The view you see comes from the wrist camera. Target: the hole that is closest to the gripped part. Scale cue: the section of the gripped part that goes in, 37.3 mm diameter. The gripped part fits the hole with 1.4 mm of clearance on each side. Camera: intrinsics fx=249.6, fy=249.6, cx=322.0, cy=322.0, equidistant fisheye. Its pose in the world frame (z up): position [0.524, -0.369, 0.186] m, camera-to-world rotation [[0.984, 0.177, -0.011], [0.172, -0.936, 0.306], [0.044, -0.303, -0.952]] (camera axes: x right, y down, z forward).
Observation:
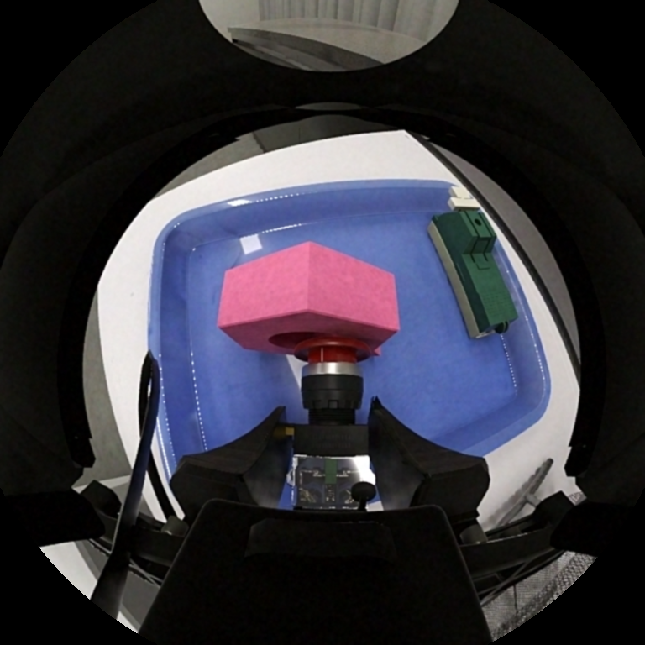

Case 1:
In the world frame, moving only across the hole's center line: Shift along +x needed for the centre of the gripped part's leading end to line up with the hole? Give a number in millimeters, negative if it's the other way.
-11.6

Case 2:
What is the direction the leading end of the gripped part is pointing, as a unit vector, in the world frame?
[-0.15, 0.98, -0.09]

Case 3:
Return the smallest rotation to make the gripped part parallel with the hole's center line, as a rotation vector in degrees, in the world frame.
[5, 1, 1]

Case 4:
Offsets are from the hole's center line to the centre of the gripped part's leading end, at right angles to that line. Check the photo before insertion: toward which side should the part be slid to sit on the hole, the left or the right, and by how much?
The left, 11.9 mm

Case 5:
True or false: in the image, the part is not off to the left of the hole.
True

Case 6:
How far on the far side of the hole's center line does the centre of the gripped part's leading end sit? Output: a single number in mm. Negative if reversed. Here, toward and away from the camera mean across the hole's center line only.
-2.9

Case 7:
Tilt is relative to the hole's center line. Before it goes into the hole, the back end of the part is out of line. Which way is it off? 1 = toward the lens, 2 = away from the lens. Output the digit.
1

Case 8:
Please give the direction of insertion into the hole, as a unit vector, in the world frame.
[-0.17, 0.99, 0.00]
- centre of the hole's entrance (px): [308, 342]
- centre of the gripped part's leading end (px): [332, 344]
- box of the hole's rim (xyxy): [268, 331, 348, 350]
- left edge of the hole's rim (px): [268, 341]
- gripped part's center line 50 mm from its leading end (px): [331, 449]
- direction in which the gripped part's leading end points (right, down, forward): [0.02, -0.92, 0.39]
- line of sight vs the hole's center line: 77°
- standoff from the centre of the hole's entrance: 1.5 mm
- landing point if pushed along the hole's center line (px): [332, 341]
